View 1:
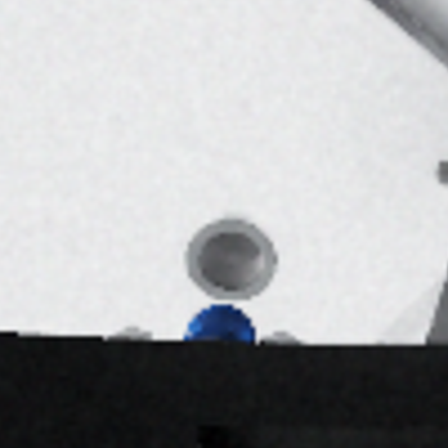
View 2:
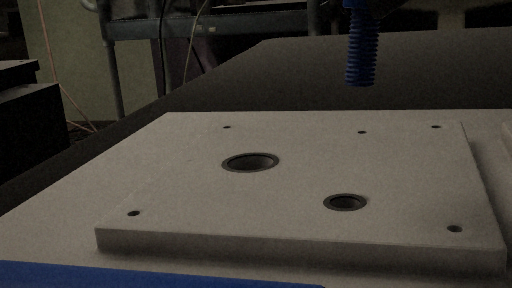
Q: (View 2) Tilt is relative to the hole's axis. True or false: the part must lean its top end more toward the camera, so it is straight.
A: True
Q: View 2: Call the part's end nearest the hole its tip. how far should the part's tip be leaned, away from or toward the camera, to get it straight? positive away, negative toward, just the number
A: +4°
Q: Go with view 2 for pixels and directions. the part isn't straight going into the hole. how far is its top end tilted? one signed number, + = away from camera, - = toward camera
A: +4°
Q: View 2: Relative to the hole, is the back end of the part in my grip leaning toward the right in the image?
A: Yes
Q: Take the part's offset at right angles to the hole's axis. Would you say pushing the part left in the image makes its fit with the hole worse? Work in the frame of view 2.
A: No
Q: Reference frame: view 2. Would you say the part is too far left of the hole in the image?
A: No
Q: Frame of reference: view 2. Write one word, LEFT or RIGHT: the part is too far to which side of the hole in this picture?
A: RIGHT
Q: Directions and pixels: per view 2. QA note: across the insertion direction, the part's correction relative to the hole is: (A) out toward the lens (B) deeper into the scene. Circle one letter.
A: A
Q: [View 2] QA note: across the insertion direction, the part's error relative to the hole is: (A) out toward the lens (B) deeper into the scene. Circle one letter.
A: B
